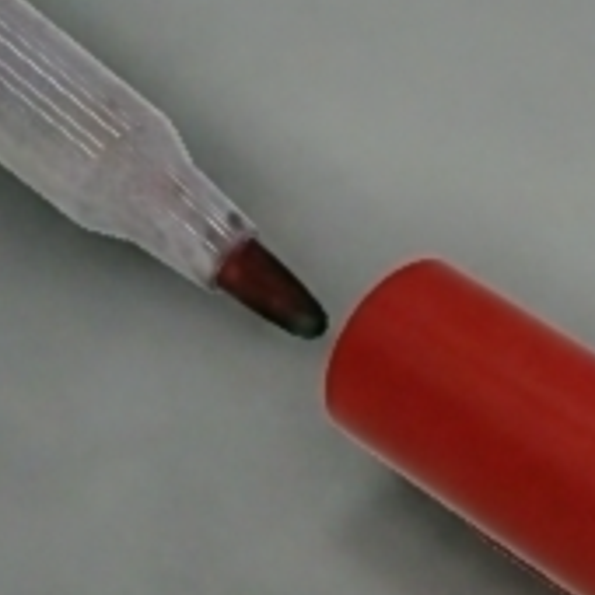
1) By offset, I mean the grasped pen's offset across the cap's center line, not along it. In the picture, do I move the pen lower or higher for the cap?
Move it higher in the picture.
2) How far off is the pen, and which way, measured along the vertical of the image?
1 mm toward the bottom
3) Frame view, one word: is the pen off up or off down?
down
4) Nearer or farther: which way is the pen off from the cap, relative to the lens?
Farther
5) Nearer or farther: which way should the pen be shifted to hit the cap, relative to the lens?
Nearer
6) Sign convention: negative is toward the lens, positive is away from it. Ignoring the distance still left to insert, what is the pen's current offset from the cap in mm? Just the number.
8
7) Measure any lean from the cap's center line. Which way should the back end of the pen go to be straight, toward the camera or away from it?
Away from the camera, by 11°.
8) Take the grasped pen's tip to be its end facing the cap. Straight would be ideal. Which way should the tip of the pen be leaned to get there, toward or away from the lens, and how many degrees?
Toward the lens, 11°
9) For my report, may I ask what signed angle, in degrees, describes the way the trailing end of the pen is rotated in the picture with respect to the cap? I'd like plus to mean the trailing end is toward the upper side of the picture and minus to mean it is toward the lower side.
+5°
